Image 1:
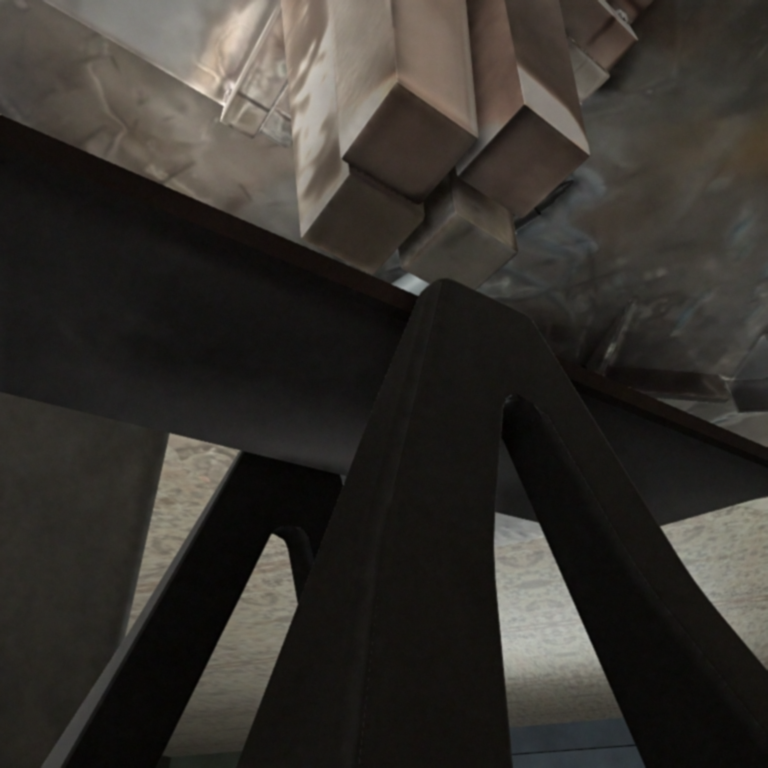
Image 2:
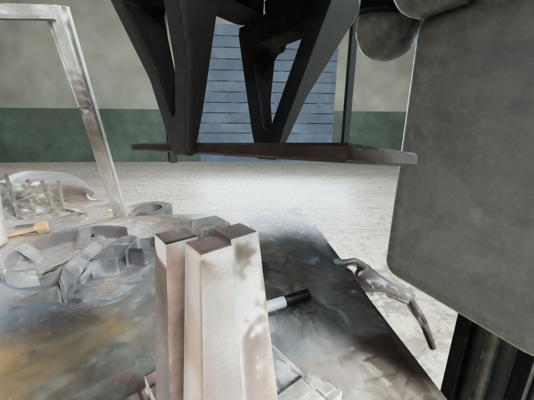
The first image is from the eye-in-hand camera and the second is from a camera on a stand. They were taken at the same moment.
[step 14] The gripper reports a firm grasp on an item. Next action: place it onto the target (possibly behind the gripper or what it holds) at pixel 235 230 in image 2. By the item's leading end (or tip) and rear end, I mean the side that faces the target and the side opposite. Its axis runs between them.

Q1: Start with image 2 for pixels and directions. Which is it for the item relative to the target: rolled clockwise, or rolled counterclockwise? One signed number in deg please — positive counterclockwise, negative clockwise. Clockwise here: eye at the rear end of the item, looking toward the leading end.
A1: 0.6

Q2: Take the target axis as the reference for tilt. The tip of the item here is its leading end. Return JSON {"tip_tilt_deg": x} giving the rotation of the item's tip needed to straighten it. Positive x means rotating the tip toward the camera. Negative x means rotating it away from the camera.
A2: {"tip_tilt_deg": -6.8}

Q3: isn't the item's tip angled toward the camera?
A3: yes

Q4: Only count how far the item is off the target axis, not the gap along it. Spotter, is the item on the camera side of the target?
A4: Yes

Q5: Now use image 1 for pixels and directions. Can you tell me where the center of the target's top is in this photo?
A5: (361, 229)

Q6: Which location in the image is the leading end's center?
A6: (376, 392)

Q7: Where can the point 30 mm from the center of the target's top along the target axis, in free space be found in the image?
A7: (362, 358)

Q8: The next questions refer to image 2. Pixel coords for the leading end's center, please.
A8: (228, 155)

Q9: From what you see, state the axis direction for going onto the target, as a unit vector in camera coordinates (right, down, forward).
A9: [-0.01, 0.96, 0.27]

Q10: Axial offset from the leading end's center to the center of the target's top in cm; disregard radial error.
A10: 3.8 cm

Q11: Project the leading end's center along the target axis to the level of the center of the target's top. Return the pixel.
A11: (231, 230)

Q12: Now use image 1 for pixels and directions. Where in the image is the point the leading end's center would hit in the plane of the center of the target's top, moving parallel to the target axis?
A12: (372, 222)
